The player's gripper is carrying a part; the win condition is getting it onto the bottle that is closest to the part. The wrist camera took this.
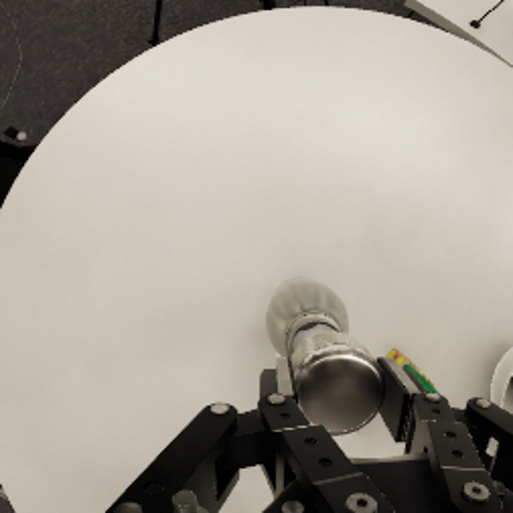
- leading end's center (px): x=329, y=371
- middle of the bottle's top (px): x=317, y=349
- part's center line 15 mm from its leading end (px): x=335, y=385
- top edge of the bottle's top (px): x=318, y=321
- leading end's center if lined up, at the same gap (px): x=325, y=368
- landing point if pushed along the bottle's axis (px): x=320, y=351
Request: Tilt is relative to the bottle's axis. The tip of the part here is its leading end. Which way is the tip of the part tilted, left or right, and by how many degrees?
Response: Left, 3.7 degrees
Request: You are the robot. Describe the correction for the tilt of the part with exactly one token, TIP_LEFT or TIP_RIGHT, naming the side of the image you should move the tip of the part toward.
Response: TIP_RIGHT
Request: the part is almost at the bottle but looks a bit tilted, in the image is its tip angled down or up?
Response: its tip is angled up.
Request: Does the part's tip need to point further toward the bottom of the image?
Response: Yes
